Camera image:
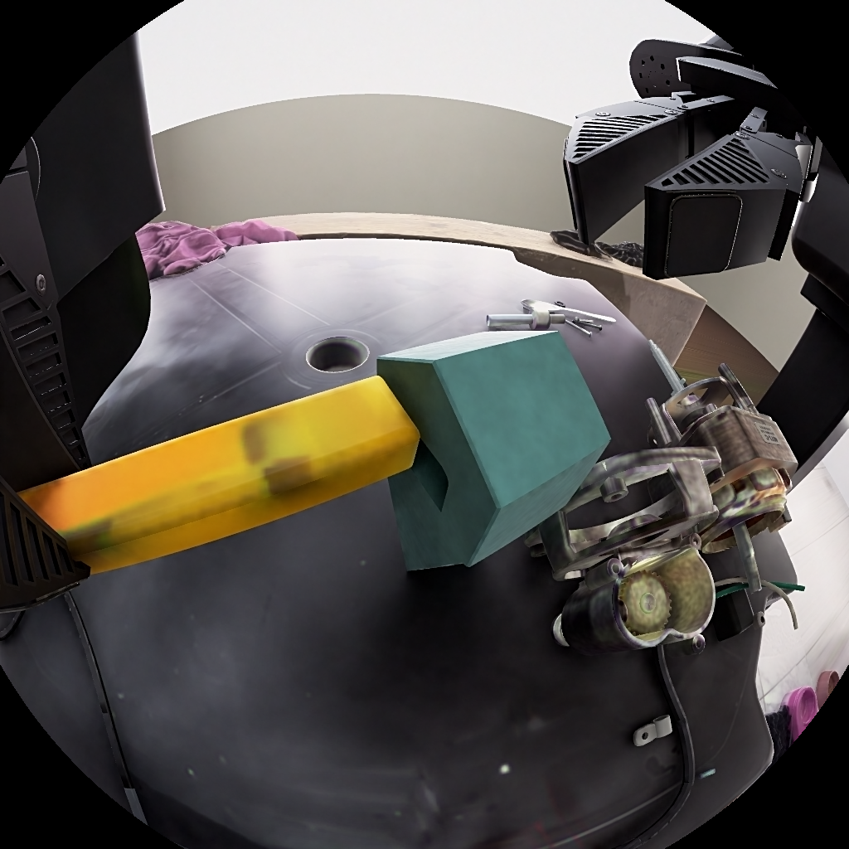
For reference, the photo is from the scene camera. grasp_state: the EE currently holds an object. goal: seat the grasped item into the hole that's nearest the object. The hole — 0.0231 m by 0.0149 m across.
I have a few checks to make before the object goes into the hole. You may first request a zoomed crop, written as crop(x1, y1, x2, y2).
crop(110, 160, 540, 590)
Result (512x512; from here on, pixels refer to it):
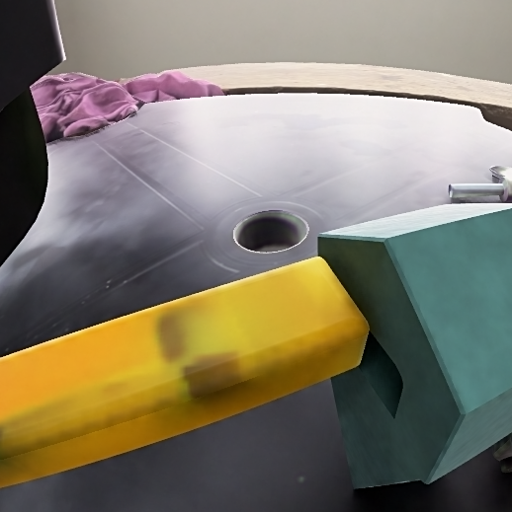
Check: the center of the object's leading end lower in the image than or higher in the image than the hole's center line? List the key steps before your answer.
Leading end at (345, 307), hole at (369, 358)
Gap along the axis ≈ 1.7 mm
Pushed straight in, it lands at (352, 304)
Its miss has a component of 56.3 px toward the top of the picture
Scale that way ≈ 4.96 px/mm
Offset = 56.3 / 4.96 = 11.4 mm
Answer: higher
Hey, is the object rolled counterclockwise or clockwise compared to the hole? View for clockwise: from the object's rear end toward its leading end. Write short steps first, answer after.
Across its leading end, its midline runs from (325, 272) to (368, 346)
Matched to the hole, that would run from (324, 277) to (369, 342)
So it's rolled about 7° clockwise
Answer: clockwise
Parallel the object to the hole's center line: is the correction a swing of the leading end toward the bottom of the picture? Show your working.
Leading end at (345, 307)
50 mm back along its center line: (96, 383)
If it were straight, that would be at (100, 392)
The difference has a component of 10.3 px toward the top of the picture
At about 5.61 px/mm, that's 10.3 / 5.61 = 1.8 mm
Its rear end leans asin(1.8 / 50) = 2° that way, so its leading end points toward the bottom of the picture
Answer: no
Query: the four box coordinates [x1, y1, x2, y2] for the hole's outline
[342, 296, 405, 419]
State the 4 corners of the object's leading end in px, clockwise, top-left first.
(327, 250), (374, 325), (364, 364), (323, 292)
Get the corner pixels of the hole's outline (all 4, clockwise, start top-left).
(344, 296), (405, 377), (394, 419), (342, 343)
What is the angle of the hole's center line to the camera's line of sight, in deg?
69
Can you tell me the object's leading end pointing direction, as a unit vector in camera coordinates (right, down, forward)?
[0.87, -0.27, 0.41]
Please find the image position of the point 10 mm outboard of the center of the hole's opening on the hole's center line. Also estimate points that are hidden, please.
(325, 375)
